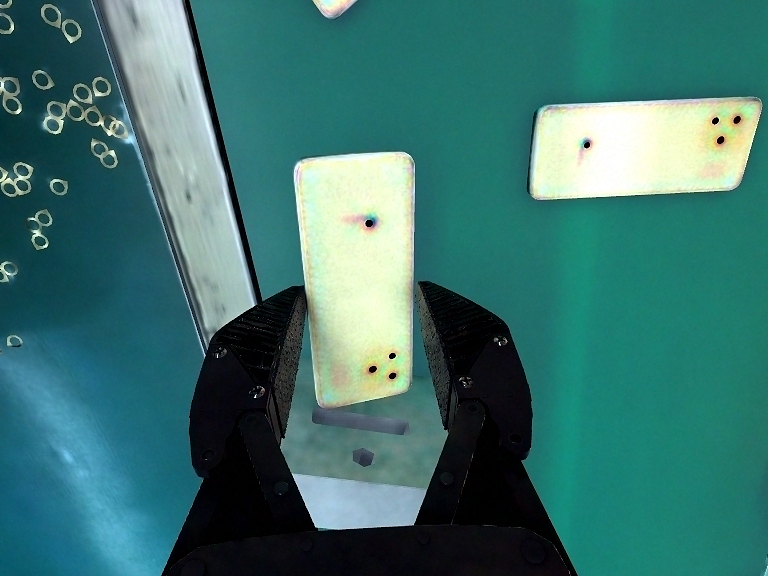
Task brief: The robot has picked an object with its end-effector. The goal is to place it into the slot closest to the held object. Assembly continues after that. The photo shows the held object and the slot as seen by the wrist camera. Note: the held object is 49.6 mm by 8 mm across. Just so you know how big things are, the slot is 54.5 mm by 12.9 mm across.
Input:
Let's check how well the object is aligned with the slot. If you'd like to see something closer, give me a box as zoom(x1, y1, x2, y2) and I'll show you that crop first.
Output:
zoom(130, 150, 530, 550)
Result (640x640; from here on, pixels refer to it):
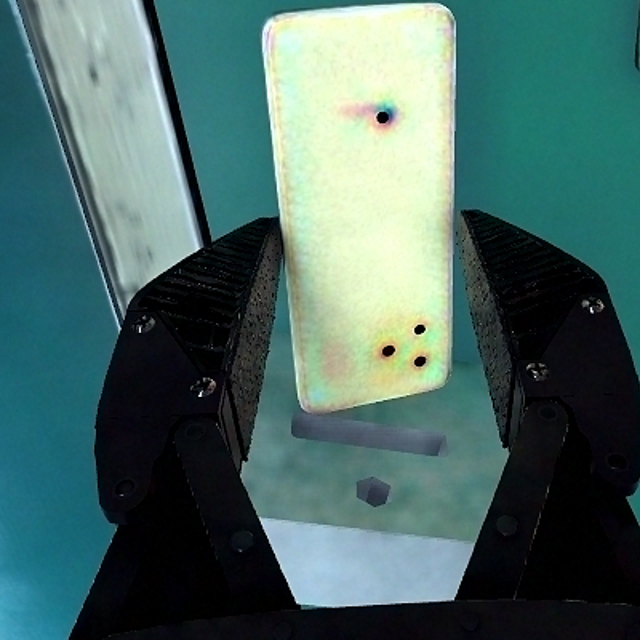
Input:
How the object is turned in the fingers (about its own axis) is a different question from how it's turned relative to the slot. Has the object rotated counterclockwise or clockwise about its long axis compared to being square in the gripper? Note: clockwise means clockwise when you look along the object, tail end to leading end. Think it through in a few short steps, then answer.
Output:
Across its leading end, its midline runs from (306, 410) to (442, 382)
Square in the fingers, that would run from (305, 399) to (446, 392)
So it's rolled about 14° counterclockwise
So: Counterclockwise
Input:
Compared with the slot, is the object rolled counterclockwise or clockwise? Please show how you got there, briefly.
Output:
Across its leading end, its midline runs from (306, 410) to (442, 382)
Matched to the slot, that would run from (305, 400) to (446, 391)
So it's rolled about 13° counterclockwise
So: Counterclockwise
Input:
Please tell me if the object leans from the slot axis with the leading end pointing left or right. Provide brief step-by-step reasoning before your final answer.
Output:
Leading end at (376, 396)
50 mm back along its center line: (370, 260)
If it were straight, that would be at (413, 260)
The difference has a component of 41.2 px left
At about 3.4 px/mm, that's 41.2 / 3.4 = 12.1 mm
Its tail end leans asin(12.1 / 50) = 14° that way, so its leading end points right
So: Right
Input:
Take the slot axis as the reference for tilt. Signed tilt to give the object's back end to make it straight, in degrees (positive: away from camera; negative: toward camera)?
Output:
+5°
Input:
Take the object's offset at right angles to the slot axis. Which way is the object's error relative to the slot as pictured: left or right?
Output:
Left
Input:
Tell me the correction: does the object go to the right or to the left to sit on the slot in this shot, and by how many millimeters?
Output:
To the right, 1.7 millimeters
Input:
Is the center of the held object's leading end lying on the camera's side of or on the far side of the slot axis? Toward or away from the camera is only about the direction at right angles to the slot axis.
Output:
Camera's side
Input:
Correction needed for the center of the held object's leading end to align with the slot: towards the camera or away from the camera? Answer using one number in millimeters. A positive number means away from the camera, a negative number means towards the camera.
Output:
7.5
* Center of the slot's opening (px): (370, 435)
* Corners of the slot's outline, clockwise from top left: (292, 411), (444, 433), (449, 458), (290, 437)
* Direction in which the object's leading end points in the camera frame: [0.02, 0.90, 0.44]
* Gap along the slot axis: 21.5 mm
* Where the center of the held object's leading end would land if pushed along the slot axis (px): (362, 447)
